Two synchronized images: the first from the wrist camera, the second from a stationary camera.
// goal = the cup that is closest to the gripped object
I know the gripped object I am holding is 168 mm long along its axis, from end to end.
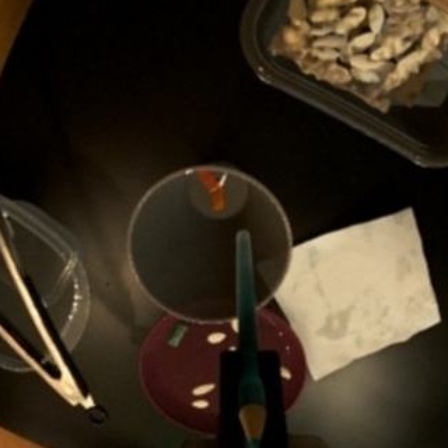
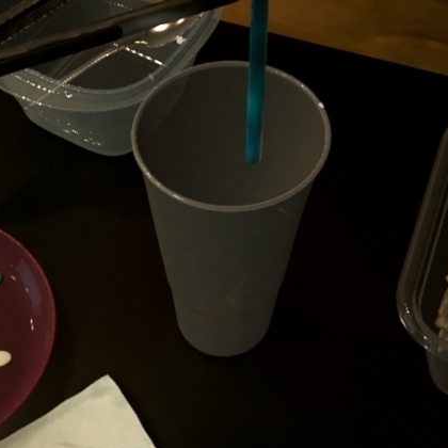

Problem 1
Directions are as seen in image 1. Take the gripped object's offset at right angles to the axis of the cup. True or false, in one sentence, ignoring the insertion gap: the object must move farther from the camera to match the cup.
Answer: True, it must move farther from the camera.
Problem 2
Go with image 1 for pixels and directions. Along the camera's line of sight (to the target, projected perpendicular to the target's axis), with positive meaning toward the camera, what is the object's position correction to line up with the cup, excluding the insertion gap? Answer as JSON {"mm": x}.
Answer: {"mm": -10}
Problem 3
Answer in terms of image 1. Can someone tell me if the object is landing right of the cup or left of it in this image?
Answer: It's landing right of it.
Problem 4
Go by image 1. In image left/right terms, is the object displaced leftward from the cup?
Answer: No
